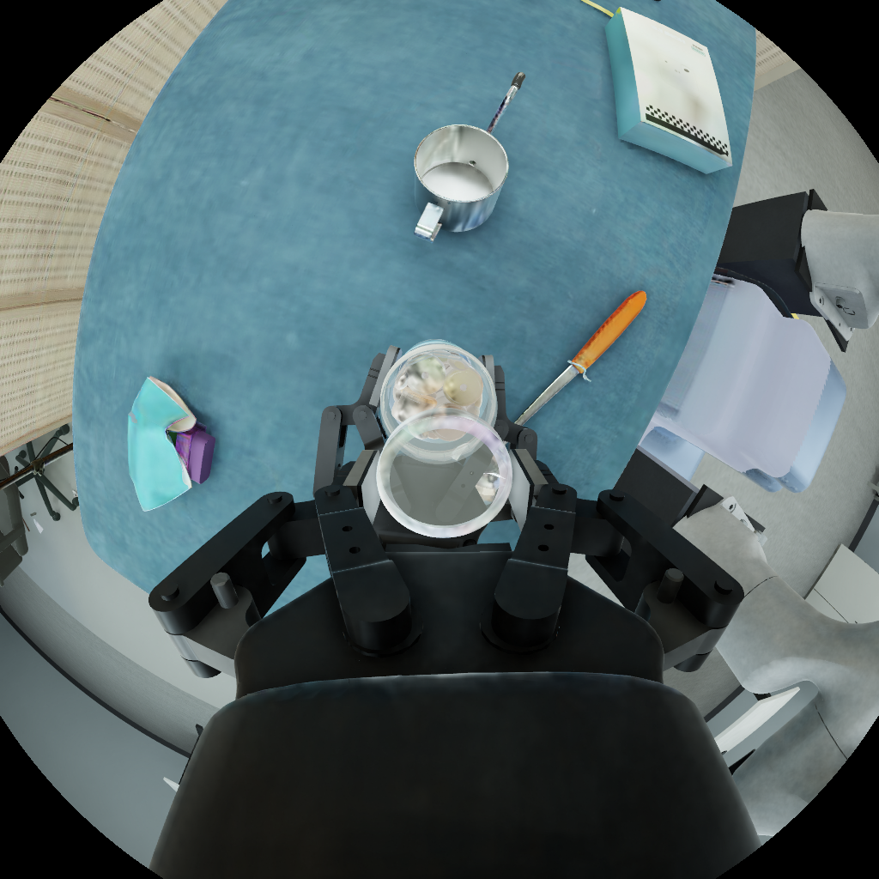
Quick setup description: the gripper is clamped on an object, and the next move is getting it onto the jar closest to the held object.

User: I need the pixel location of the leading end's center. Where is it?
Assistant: (444, 471)
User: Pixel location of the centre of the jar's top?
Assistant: (440, 409)
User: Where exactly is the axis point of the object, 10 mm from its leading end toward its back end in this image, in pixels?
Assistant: (445, 481)
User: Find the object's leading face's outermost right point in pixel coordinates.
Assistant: (508, 465)
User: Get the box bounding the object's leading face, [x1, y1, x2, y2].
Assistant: [379, 408, 508, 525]
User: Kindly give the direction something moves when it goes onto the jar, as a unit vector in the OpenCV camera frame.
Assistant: [-0.02, -0.33, 0.95]
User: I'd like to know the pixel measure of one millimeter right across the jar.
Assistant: 2.3
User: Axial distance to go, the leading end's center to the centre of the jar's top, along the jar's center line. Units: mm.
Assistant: Unclear from nearly end-on: about 3 to 20 mm. A look from the side would settle it.
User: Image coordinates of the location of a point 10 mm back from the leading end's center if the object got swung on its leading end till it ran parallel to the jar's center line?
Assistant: (445, 481)
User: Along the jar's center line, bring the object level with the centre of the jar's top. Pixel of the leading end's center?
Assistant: (443, 460)
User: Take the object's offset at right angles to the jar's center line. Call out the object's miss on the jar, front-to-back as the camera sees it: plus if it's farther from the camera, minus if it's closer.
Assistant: +24 mm
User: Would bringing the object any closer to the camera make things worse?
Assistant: No
